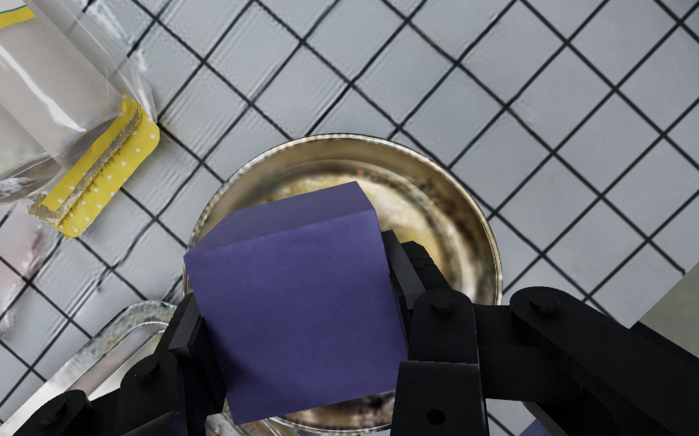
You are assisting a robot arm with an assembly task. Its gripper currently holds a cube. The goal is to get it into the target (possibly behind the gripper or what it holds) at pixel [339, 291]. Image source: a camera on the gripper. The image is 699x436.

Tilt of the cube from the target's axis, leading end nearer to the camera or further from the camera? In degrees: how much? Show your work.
If it were straight, the cube would be seen about 18° from end-on
It's seen about 19° from end-on
Its tail end leans 19 - 18 = 1° further from the camera, so its leading end points nearer to the camera
Final answer: 1° nearer

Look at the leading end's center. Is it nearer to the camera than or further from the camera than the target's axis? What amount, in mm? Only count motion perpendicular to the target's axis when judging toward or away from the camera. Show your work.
Leading end at [307, 257], target at [339, 291]
Gap along the axis ≈ 17.5 mm
Pushed straight in, it lands at [311, 245]
Its miss has a component of 42.3 px nearer to the camera
Scale that way ≈ 2.18 px/mm
Offset = 42.3 / 2.18 = 19.4 mm
Final answer: 19.4 mm nearer

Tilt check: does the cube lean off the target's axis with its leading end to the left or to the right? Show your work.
Leading end at [307, 257]
50 mm back along its center line: [302, 320]
If it were straight, that would be at [291, 315]
The difference has a component of 11.4 px to the right
At about 3.74 px/mm, that's 11.4 / 3.74 = 3.0 mm
Its tail end leans asin(3.0 / 50) = 3° that way, so its leading end points to the left
Final answer: left
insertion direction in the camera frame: [0.07, -0.11, 0.99]
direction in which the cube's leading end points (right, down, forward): [0.01, -0.14, 0.99]
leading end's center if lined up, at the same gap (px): [339, 308]
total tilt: 4°
